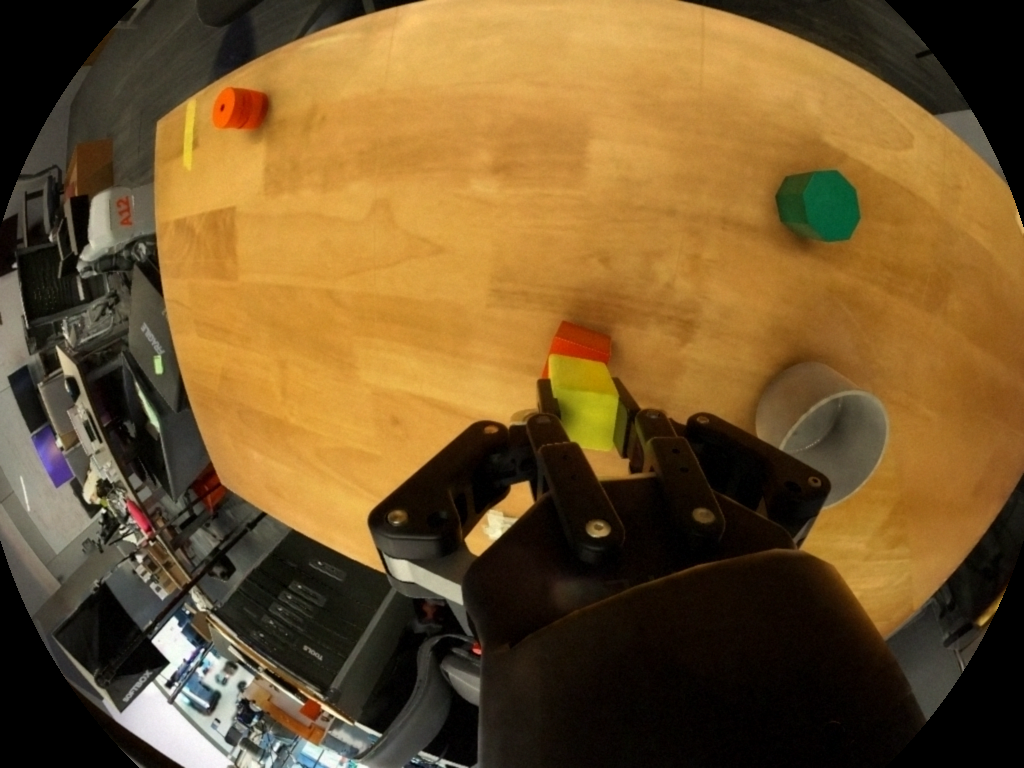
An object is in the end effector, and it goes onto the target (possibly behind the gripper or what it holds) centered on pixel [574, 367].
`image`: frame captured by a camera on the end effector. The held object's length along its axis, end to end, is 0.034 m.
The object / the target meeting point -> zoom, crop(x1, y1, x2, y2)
crop(500, 290, 660, 450)
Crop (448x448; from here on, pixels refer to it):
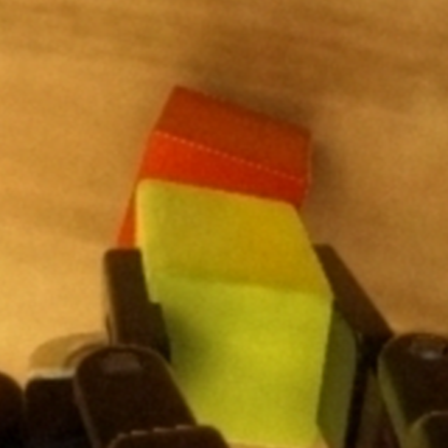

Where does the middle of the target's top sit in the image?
(209, 216)

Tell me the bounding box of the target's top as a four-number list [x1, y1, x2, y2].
[112, 125, 311, 303]

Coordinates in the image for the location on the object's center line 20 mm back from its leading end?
(229, 320)

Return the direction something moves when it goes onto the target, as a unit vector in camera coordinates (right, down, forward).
[0.26, -0.42, 0.87]

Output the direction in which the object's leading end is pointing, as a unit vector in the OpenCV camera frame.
[0.02, -0.47, 0.88]

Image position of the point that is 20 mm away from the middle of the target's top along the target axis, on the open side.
(197, 258)

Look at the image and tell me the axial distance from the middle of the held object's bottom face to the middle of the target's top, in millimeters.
23

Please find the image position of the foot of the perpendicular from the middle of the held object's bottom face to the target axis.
(195, 266)

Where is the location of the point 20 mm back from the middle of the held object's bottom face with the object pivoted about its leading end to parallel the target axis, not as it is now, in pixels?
(199, 315)

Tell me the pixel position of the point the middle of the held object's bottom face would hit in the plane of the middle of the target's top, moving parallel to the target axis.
(226, 212)

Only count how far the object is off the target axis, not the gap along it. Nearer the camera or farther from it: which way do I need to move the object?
Farther from it.

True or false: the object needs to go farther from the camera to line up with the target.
True

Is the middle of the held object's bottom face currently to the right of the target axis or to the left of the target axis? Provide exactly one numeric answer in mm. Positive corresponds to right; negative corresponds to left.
+3

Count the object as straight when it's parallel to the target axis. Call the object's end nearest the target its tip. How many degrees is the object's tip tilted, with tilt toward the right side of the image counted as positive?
-14°

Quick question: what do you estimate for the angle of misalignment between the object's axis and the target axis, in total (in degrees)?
14
